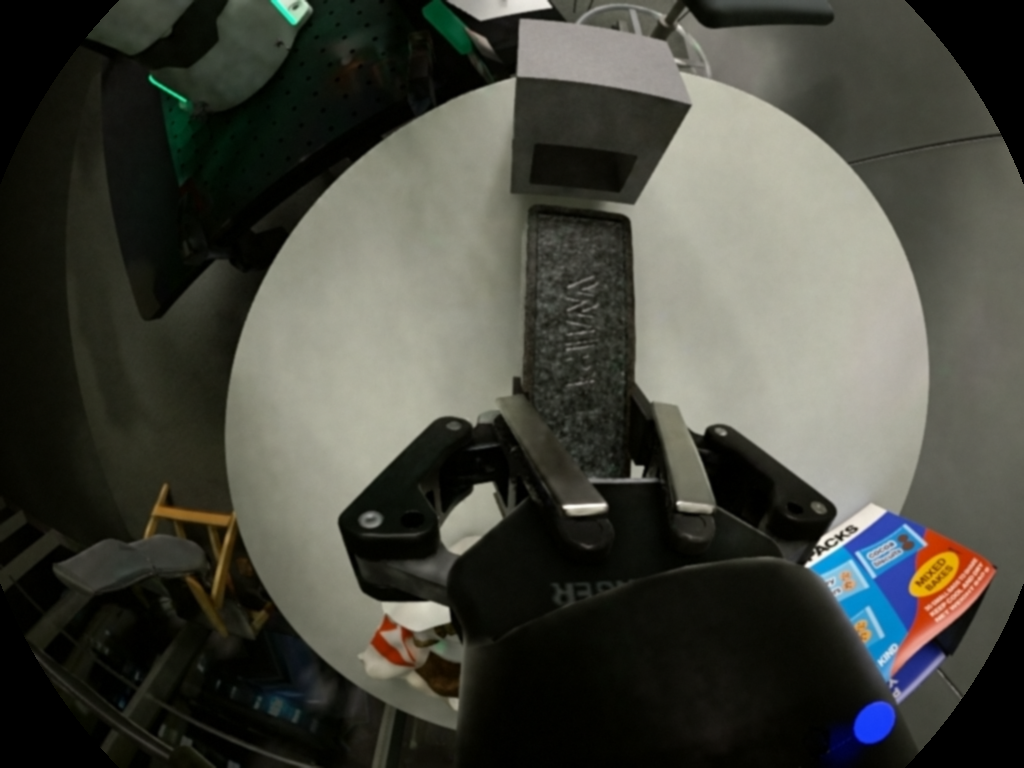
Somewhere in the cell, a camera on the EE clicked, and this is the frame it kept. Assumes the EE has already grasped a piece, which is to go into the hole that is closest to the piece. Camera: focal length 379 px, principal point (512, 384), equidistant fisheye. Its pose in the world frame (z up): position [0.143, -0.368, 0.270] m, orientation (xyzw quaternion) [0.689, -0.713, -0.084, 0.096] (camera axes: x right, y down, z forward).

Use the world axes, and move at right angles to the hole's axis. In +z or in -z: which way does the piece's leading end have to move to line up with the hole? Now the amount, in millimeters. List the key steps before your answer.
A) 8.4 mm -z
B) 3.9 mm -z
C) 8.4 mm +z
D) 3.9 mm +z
Move right ≈ 5.3 mm, along [0.01, -0.98, 0.20]
Move away from the camera ≈ -8.2 mm, along [-0.38, -0.19, -0.90]
z: 5.3 × 0.2 + -8.2 × -0.9 = 8.4 mm
Answer: C

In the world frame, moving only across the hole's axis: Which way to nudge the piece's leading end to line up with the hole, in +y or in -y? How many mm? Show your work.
Move right ≈ 5.3 mm, along [0.01, -0.98, 0.20]
Move away from the camera ≈ -8.2 mm, along [-0.38, -0.19, -0.90]
y: 5.3 × -0.98 + -8.2 × -0.19 = -3.6 mm
Answer: -y, 3.6 mm

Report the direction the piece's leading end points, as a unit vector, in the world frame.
[0.95, -0.07, -0.29]

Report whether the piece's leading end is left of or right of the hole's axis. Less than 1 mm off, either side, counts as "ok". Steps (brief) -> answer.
Leading end at (573, 221), hole at (581, 169)
Gap along the axis ≈ 27.3 mm
Pushed straight in, it lands at (571, 179)
Its miss has a component of 10.4 px left
Scale that way ≈ 1.94 px/mm
Offset = 10.4 / 1.94 = 5.4 mm
Answer: Left

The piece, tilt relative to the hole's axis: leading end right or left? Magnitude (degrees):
Right, 1 deg

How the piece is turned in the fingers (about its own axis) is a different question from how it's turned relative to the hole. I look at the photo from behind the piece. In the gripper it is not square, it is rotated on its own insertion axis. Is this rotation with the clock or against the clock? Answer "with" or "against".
with

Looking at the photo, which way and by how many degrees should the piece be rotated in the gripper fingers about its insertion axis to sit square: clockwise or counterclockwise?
counterclockwise, 2°

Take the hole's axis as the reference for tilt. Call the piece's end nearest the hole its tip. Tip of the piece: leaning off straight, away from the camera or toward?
Toward

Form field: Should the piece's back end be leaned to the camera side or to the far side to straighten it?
The back end should be leaned 5° to the camera side.

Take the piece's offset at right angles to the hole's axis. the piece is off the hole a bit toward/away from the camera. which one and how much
away, 8.2 mm

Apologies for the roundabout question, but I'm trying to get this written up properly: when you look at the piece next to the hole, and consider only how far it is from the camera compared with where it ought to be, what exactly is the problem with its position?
It's too far from the camera

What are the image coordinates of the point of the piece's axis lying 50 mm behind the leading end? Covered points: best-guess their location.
(574, 319)

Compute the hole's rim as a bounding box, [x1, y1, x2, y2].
[529, 142, 638, 193]
